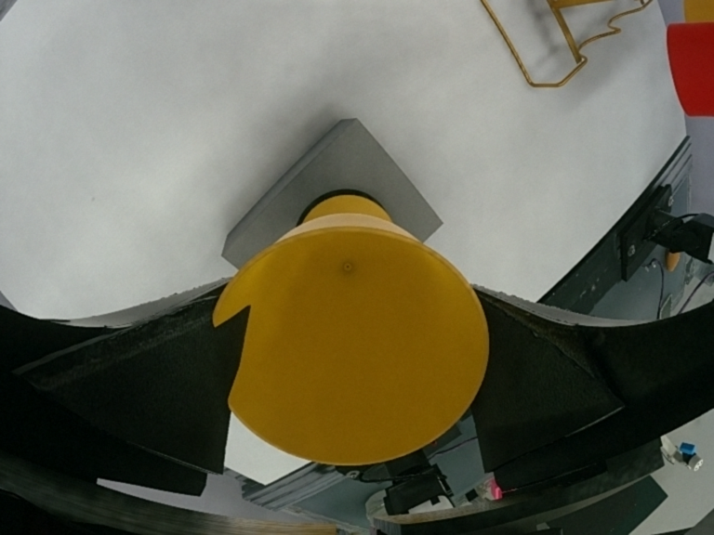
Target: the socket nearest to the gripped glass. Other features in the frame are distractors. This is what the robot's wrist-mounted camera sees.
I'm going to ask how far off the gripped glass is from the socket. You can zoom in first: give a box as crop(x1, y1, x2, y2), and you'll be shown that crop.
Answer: crop(180, 70, 580, 470)
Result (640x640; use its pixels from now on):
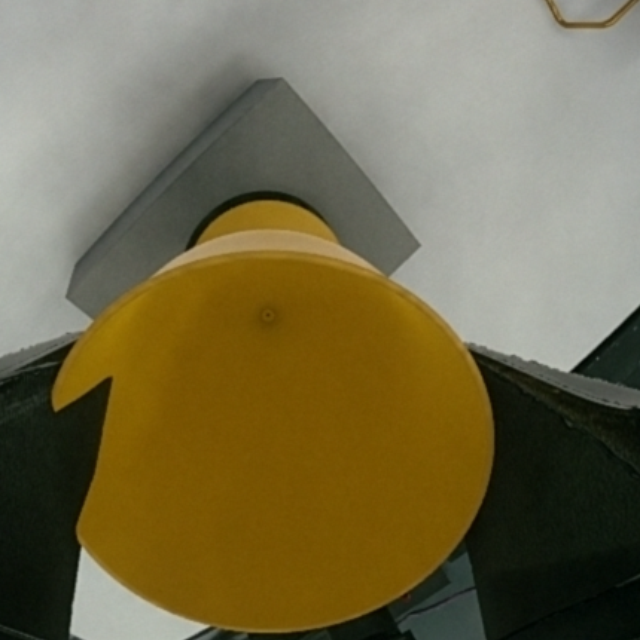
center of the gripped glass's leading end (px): [267, 280]
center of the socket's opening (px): [262, 269]
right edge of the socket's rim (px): [337, 263]
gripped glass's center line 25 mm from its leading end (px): [268, 293]
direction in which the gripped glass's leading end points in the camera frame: [-0.03, -0.28, 0.96]
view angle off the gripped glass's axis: 12 degrees
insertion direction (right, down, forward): [-0.27, -0.40, 0.88]
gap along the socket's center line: 15 mm
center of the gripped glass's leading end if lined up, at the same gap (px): [269, 280]
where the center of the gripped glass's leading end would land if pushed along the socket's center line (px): [260, 270]
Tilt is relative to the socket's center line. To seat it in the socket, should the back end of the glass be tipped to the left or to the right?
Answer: right
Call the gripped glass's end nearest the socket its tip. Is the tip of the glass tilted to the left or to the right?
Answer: The tip is tilted to the right.
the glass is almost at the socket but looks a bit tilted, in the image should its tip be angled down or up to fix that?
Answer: its tip should be angled up.
